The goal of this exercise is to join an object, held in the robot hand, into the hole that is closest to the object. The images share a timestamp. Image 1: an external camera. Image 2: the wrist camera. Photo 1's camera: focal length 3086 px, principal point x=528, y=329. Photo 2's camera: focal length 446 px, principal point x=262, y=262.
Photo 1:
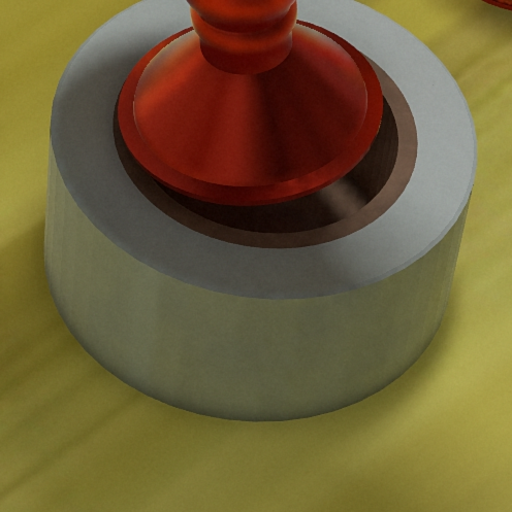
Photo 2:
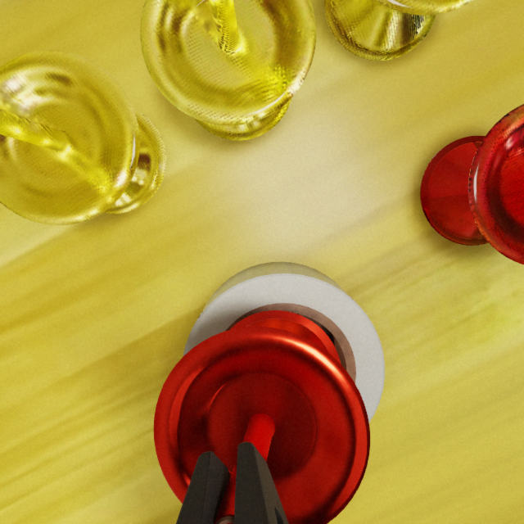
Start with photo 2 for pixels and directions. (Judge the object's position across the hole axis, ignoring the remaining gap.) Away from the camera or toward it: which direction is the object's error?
Toward the camera.
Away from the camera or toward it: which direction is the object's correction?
Away from the camera.
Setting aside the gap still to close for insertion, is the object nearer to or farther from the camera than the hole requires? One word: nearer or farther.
nearer
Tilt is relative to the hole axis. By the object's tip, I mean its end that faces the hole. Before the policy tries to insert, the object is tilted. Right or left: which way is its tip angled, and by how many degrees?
Right, 6 degrees
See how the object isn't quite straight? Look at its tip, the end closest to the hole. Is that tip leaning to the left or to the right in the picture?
Right
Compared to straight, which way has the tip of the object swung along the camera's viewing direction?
Away from the camera
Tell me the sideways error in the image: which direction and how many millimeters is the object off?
Left, 3.3 mm
